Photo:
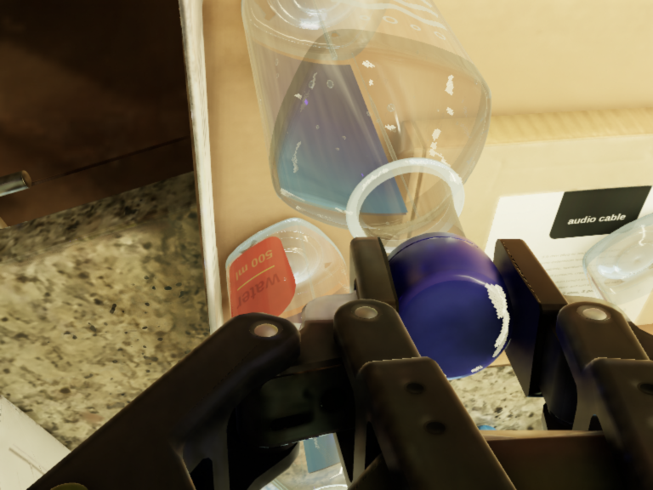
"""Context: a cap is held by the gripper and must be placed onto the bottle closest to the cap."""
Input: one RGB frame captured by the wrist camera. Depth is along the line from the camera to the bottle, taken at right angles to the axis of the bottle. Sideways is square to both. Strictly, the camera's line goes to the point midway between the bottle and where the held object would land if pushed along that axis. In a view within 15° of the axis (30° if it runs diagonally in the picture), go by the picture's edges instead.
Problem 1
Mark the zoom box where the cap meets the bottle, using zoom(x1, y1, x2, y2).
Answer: zoom(300, 160, 550, 410)
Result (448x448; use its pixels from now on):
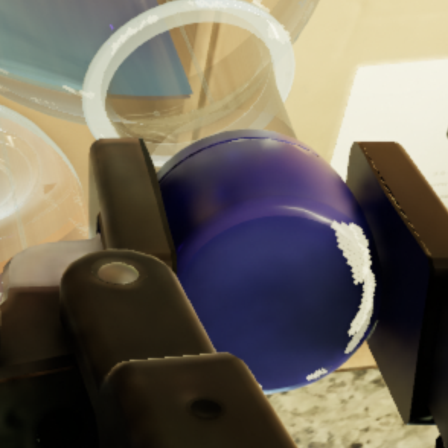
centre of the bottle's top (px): (221, 171)
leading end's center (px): (239, 224)
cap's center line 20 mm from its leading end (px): (269, 298)
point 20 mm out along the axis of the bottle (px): (262, 276)
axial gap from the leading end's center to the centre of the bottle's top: 8.9 mm
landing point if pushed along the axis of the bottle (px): (222, 179)
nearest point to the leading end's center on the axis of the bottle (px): (239, 215)
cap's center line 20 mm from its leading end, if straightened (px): (283, 338)
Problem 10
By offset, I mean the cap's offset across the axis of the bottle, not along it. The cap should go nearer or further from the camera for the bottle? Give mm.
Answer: Nearer, 1.8 mm.
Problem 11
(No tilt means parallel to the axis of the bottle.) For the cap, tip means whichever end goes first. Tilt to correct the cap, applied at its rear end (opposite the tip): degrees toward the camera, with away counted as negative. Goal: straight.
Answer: -21°
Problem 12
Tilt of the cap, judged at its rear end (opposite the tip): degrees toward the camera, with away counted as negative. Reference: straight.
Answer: 21°
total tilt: 21 deg
